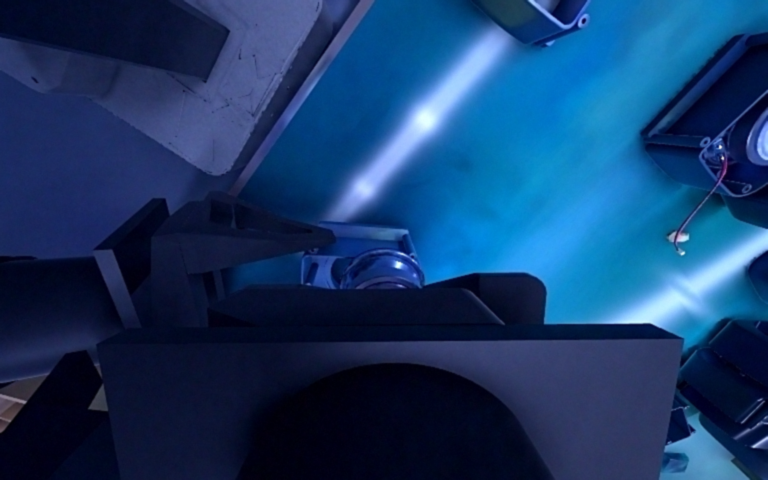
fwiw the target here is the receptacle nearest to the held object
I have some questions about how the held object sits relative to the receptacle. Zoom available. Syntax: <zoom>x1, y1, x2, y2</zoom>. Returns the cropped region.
<zoom>210, 150, 500, 440</zoom>
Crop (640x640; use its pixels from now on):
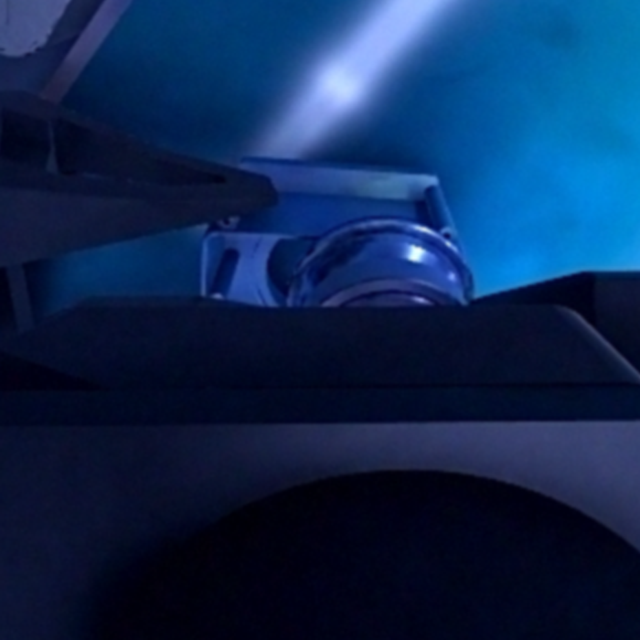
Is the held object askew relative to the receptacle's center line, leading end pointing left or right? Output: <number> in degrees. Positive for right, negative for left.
0
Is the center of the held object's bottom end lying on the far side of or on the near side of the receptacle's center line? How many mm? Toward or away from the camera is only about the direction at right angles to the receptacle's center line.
16.3 mm to the near side
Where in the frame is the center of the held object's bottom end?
(380,296)
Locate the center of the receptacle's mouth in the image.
(331,319)
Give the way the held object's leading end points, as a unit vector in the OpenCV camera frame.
[-0.07, -0.44, 0.89]
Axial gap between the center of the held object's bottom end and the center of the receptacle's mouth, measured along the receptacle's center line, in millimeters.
11.7 mm
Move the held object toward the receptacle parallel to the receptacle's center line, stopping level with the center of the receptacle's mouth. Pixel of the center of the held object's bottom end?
(378,273)
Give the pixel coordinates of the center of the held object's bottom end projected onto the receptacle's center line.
(330,343)
